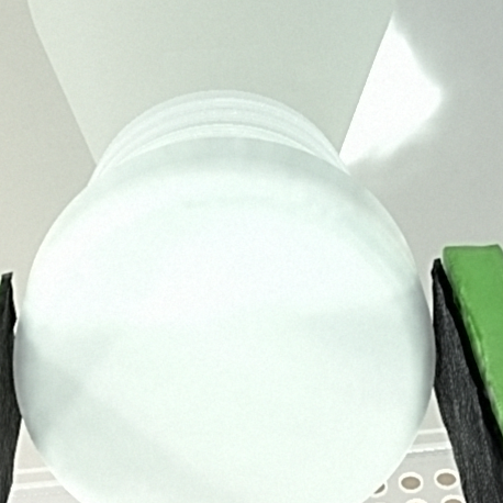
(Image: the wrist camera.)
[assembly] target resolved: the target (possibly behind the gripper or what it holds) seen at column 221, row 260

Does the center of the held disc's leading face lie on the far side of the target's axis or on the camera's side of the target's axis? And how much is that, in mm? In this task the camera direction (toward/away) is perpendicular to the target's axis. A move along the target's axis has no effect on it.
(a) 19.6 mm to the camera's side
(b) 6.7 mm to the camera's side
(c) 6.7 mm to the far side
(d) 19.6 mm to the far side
b

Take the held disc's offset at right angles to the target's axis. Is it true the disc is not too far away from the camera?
Yes

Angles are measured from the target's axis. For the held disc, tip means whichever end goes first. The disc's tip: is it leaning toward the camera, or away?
away
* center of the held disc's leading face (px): [224, 319]
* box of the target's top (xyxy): [75, 127, 365, 384]
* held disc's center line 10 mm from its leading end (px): [225, 359]
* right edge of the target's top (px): [369, 255]
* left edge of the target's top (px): [73, 266]
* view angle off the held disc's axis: 29°
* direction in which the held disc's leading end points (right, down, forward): [-0.04, -0.26, 0.96]
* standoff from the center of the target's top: 26.6 mm
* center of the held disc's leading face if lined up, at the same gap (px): [224, 362]
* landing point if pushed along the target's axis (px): [221, 222]
